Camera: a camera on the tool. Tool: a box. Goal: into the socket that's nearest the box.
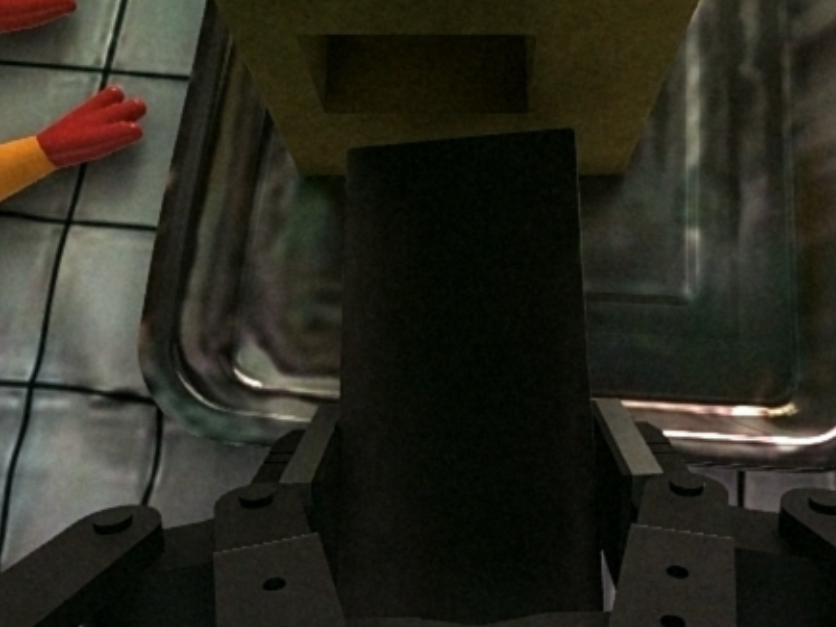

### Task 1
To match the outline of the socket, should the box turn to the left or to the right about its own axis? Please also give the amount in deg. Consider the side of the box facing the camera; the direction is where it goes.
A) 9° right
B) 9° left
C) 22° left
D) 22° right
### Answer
A
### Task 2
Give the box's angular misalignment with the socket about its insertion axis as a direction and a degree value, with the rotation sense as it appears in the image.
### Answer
anticlockwise 9 deg
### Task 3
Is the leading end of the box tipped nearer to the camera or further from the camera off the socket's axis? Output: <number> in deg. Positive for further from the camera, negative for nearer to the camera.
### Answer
5
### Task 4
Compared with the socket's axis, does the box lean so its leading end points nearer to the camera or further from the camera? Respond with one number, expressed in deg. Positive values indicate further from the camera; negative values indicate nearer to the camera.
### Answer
5
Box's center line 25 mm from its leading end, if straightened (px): [470, 277]
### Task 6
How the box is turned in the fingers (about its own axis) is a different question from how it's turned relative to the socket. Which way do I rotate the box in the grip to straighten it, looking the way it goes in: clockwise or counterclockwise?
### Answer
clockwise
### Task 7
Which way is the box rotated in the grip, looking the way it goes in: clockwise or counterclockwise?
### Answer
counterclockwise
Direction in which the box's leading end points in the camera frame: [-0.02, -0.94, 0.33]
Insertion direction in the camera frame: [-0.01, -0.97, 0.25]
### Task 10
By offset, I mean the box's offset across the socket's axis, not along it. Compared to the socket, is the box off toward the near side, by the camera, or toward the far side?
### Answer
Toward the far side, 5.6 mm.
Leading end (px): [469, 171]
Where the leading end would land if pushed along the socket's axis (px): [469, 92]
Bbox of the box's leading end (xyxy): [345, 122, 579, 211]
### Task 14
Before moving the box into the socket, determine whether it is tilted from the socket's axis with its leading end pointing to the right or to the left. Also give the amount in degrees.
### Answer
0°
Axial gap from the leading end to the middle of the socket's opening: 2.01 cm
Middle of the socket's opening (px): [422, 77]
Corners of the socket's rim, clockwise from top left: [295, 33], [538, 33], [527, 113], [324, 114]
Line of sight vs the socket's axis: 57°
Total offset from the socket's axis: 1.21 cm
